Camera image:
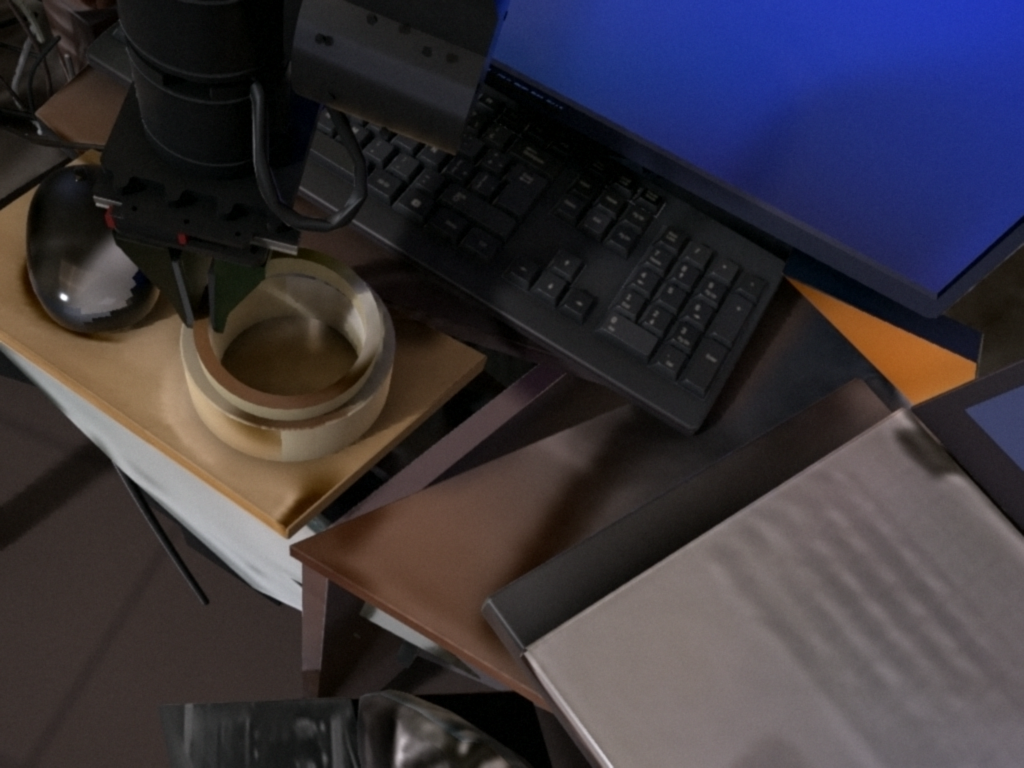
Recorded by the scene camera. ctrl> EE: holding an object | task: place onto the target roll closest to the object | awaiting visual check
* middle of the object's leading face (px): [289, 337]
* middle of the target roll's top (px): [290, 336]
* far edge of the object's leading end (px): [287, 261]
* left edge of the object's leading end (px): [196, 339]
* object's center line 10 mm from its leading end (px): [289, 329]
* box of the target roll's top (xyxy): [179, 253, 395, 430]
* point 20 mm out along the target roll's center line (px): [290, 315]
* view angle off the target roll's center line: 32.4°
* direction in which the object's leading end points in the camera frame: [-0.21, 0.38, 0.90]
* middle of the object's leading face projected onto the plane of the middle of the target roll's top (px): [289, 345]
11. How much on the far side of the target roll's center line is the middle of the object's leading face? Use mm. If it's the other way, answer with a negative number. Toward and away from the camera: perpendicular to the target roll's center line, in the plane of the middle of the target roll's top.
-5.6
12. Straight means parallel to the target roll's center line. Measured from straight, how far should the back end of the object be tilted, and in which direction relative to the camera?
7.1°, away from the camera
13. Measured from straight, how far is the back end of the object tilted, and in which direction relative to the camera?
7.1°, toward the camera
